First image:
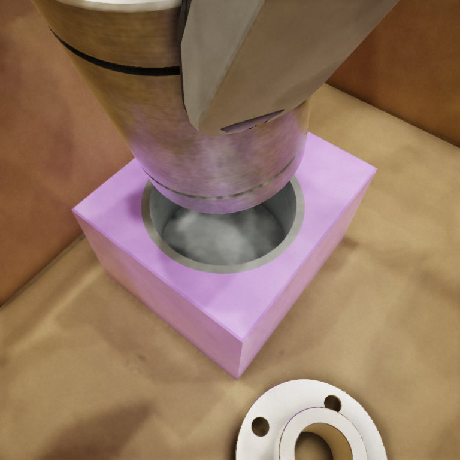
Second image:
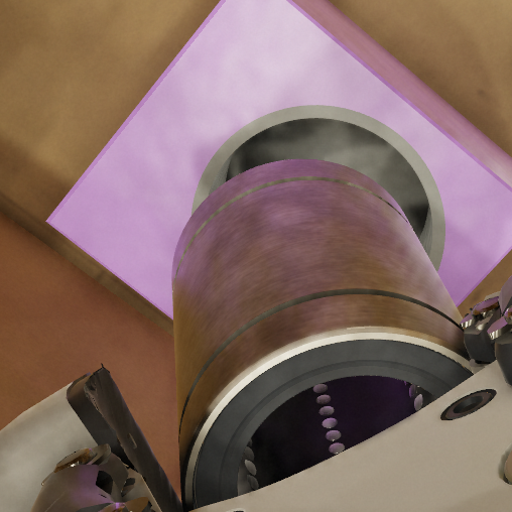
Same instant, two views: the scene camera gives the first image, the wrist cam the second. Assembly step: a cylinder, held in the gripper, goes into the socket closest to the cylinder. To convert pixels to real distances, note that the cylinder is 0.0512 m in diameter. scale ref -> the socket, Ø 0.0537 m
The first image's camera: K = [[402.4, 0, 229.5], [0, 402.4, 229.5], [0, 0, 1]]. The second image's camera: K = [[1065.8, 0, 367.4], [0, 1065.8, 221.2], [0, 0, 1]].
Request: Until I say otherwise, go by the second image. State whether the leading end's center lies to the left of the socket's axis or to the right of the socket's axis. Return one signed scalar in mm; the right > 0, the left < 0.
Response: -2.0
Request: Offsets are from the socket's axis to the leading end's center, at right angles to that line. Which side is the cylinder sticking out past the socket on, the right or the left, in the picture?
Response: left
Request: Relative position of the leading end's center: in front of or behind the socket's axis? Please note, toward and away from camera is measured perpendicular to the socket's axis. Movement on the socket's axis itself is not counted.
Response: behind
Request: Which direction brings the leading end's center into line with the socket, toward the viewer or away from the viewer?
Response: toward
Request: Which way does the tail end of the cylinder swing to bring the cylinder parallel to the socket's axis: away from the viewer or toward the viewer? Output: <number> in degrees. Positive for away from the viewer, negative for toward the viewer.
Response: -4.3
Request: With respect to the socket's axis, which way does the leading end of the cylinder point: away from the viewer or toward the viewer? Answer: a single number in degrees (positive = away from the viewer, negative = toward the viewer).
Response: -4.3
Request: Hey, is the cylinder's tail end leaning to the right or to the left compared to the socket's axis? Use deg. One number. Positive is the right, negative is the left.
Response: 14.0
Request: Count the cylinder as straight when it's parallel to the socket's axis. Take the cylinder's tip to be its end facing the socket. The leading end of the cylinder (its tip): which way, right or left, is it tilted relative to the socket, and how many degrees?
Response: Left, 14.0°
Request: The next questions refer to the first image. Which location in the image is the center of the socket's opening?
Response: [223, 200]
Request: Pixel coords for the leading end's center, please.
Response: [221, 137]
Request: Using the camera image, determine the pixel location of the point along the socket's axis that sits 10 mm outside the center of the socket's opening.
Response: [223, 182]
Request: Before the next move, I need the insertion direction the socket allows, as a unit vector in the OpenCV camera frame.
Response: [-0.02, 0.53, 0.85]
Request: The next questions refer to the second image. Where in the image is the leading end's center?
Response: [296, 273]
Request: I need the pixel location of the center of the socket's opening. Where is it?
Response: [317, 231]
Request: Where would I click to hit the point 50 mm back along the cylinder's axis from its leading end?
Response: [334, 406]
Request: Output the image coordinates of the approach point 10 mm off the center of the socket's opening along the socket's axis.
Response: [314, 243]
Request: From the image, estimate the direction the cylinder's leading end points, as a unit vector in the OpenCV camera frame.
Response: [-0.19, -0.40, 0.90]
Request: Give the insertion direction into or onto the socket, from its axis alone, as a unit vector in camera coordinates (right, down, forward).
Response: [0.03, -0.27, 0.96]
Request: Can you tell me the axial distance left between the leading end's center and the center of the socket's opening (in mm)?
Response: 29.5 mm
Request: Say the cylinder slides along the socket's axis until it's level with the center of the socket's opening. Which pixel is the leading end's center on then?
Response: [308, 233]
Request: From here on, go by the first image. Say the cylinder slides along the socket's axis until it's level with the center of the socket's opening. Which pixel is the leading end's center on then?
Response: [221, 195]
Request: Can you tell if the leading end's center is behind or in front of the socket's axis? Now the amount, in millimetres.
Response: behind, 2.2 mm
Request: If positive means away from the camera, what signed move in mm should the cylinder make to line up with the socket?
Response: -2.2 mm
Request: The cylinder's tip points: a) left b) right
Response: b
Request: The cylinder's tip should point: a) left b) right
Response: a
